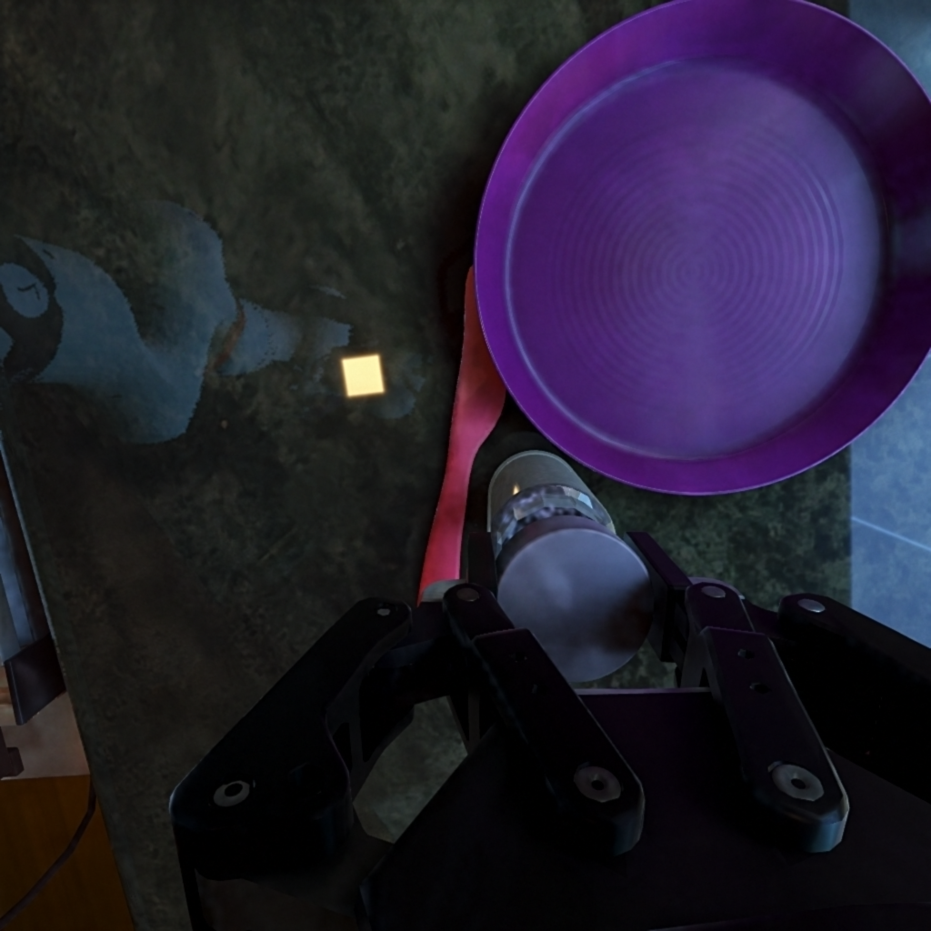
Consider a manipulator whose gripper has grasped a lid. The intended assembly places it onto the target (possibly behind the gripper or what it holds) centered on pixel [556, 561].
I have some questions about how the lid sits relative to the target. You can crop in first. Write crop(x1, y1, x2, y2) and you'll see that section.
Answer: crop(450, 430, 710, 690)
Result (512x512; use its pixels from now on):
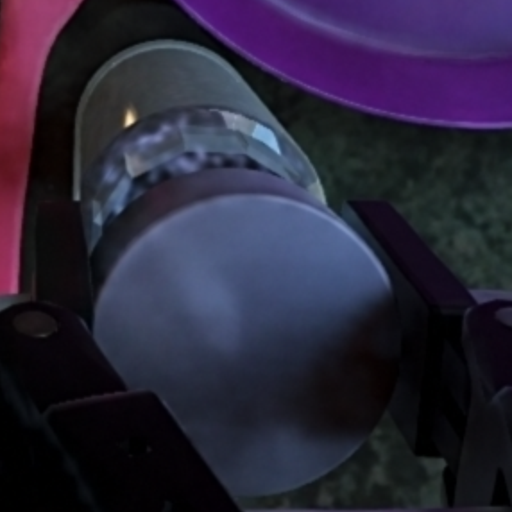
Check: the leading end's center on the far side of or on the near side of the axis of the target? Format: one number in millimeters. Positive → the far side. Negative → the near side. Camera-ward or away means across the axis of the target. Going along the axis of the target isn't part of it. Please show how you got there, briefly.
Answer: Leading end at (223, 309), target at (208, 258)
Gap along the axis ≈ 7.7 mm
Pushed straight on, it lands at (216, 289)
Its miss has a component of 32.7 px to the far side
Scale that way ≈ 6.2 px/mm
Offset = 32.7 / 6.2 = 5.3 mm
So: +5.3
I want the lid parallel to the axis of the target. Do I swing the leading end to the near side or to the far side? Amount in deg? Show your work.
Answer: If it were straight, the lid would be seen about 24° from end-on
It's seen about 23° from end-on
Its rear end leans 24 - 23 = 1° to the near side, so its leading end points to the far side
So: Near side, 1°
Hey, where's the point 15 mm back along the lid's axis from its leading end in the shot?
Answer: (244, 349)
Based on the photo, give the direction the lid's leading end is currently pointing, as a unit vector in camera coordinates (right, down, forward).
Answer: [-0.01, -0.13, 0.99]
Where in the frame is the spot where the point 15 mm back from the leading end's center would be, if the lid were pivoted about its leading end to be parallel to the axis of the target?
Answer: (238, 354)
